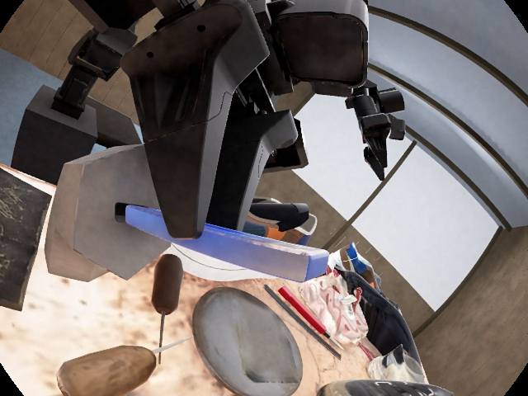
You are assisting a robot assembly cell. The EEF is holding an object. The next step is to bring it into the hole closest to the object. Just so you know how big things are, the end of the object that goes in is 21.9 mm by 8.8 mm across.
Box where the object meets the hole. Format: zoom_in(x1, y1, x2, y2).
zoom_in(50, 110, 280, 340)
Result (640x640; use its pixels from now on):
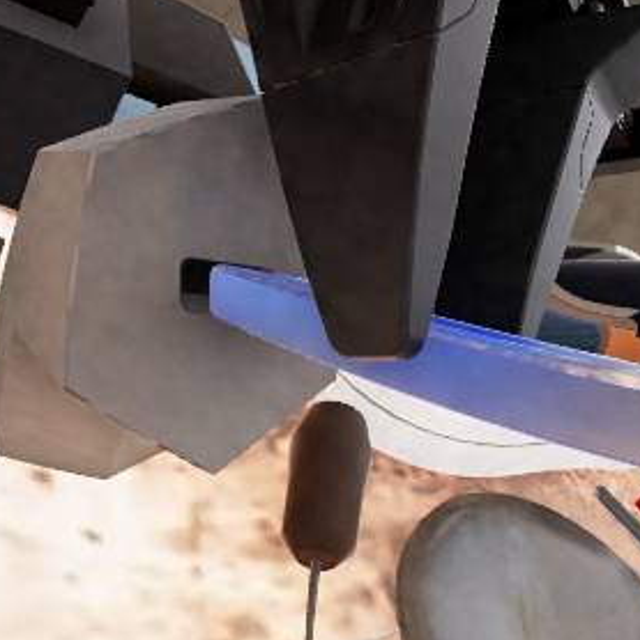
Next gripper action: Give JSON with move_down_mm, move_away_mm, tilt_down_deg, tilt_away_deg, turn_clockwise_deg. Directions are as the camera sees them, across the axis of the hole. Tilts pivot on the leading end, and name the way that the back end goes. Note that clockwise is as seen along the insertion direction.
{"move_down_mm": 0.5, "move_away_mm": -0.1, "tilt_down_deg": 0, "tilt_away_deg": -2, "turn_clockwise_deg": -2}
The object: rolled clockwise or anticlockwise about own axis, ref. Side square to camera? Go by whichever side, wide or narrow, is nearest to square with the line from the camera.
Anticlockwise
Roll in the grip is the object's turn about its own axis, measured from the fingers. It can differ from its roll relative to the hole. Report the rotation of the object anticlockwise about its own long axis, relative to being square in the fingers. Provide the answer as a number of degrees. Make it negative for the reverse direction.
+9
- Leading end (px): (253, 295)
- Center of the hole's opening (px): (230, 289)
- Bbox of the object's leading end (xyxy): [206, 263, 297, 323]
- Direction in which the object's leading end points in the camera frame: [-0.92, -0.14, 0.37]
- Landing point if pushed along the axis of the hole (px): (231, 287)
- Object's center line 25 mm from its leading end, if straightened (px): (351, 327)
